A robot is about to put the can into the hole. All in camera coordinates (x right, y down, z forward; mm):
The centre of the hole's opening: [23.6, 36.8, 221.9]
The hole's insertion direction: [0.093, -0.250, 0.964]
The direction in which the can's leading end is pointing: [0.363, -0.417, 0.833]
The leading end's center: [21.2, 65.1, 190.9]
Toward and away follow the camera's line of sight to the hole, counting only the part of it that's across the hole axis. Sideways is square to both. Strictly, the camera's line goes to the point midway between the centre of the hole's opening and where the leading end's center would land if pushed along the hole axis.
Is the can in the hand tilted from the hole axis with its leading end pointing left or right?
right
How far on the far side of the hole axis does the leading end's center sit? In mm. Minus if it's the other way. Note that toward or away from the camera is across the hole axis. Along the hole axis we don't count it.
19.6
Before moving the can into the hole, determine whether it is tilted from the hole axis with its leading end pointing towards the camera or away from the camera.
towards
